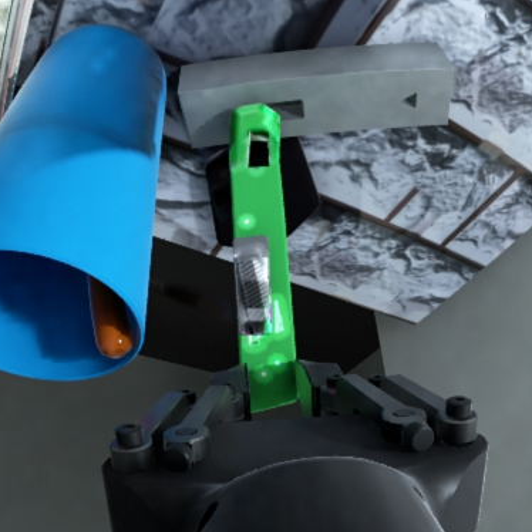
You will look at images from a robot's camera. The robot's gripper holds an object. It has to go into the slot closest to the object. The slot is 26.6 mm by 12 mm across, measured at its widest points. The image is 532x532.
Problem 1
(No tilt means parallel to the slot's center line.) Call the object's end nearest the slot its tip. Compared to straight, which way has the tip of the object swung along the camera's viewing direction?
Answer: Toward the camera
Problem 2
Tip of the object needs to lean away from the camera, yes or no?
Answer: Yes
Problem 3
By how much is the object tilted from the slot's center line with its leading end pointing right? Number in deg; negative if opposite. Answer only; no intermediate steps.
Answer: 2
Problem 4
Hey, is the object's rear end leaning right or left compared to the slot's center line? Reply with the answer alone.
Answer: left
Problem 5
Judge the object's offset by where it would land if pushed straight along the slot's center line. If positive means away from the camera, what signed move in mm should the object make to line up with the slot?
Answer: +5.5 mm
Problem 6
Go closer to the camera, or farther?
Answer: Farther.
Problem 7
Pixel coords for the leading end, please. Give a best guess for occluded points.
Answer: (253, 107)
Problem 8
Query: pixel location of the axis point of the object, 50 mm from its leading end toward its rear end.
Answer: (257, 195)
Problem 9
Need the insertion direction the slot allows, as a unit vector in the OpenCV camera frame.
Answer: [0.00, -0.80, 0.61]
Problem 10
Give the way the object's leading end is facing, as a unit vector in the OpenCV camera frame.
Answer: [-0.02, -0.97, 0.24]
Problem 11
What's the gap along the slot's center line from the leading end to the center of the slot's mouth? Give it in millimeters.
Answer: 2.6 mm
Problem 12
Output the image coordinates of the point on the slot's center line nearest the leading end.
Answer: (278, 114)
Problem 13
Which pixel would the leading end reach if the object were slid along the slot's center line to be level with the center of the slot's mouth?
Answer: (253, 105)
